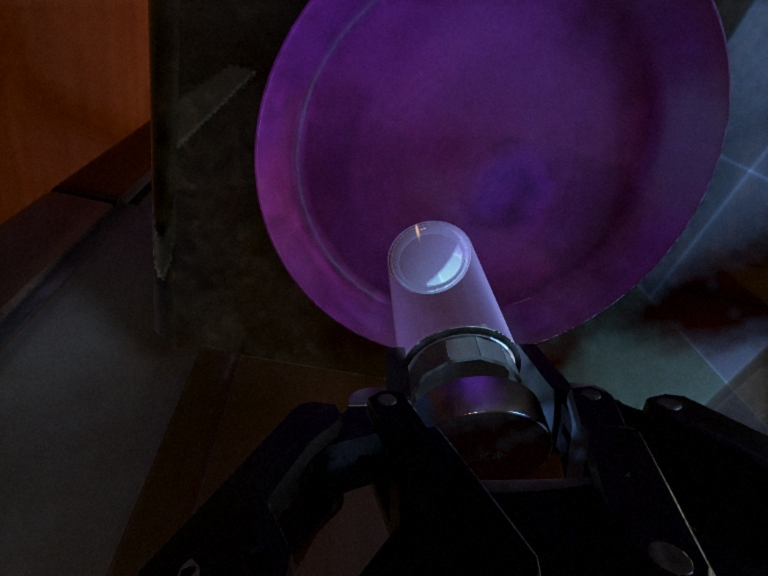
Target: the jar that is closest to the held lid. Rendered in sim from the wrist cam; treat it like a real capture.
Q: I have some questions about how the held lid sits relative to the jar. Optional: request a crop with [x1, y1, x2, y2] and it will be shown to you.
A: [360, 290, 550, 480]
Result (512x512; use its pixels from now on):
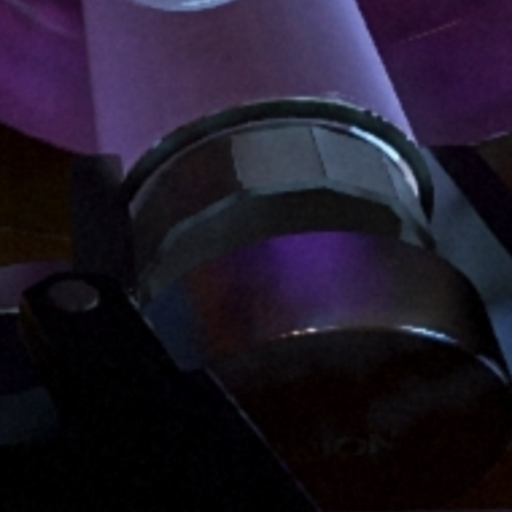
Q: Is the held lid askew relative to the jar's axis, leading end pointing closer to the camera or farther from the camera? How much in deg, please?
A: Closer, 2°
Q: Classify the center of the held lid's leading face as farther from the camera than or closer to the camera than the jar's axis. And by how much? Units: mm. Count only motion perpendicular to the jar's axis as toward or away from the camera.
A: Farther, 2.3 mm
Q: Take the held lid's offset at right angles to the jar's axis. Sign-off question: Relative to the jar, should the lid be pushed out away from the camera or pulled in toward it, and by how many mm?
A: In toward the camera, 2.3 mm
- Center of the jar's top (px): (287, 287)
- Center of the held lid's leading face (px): (303, 351)
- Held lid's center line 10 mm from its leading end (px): (320, 426)
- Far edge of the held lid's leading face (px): (328, 446)
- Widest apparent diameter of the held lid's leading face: 367 px
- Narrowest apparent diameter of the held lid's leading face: 215 px
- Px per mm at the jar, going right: 8.1
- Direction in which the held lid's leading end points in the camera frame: [-0.03, -0.61, 0.79]
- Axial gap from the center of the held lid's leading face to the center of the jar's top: 7.8 mm
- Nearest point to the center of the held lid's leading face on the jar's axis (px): (301, 339)
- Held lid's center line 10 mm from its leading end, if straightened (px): (322, 424)
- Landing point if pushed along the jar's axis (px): (289, 299)
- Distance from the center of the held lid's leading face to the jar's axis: 2.3 mm
